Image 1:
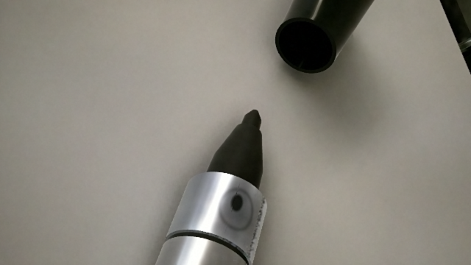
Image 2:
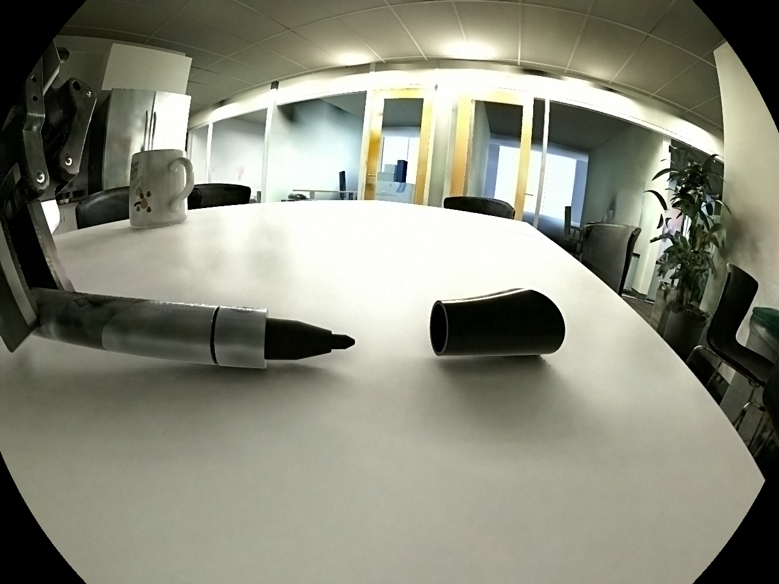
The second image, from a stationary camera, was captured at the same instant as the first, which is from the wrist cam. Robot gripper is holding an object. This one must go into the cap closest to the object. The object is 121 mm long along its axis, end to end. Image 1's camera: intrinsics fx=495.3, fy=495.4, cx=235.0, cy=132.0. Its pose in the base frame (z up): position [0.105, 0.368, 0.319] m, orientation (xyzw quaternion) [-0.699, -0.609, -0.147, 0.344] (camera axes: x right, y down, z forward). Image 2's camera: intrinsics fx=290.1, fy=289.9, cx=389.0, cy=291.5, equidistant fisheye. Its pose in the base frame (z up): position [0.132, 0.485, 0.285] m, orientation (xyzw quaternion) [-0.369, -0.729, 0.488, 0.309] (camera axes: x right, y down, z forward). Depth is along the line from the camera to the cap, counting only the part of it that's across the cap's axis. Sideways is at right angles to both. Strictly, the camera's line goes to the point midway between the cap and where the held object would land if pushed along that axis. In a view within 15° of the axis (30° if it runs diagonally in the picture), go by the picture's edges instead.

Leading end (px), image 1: (255, 111)
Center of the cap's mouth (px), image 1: (305, 46)
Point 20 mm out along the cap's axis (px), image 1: (272, 96)
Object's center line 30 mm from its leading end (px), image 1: (217, 226)
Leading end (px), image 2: (355, 342)
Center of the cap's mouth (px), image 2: (438, 328)
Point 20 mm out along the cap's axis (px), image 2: (366, 328)
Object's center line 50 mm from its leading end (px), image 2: (173, 331)
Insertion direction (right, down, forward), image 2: [0.99, 0.02, 0.16]
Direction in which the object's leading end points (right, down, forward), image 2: [0.94, 0.07, 0.34]
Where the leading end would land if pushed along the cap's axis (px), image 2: (436, 341)
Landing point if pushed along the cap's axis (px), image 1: (293, 53)
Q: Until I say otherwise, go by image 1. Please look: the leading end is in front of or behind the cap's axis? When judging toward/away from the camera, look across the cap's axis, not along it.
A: Behind
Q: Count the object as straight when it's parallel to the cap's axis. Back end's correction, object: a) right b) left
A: b
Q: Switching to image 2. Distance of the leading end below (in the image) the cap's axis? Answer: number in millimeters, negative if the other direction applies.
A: +3.6
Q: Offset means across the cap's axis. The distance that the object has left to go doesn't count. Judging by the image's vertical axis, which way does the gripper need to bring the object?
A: Up
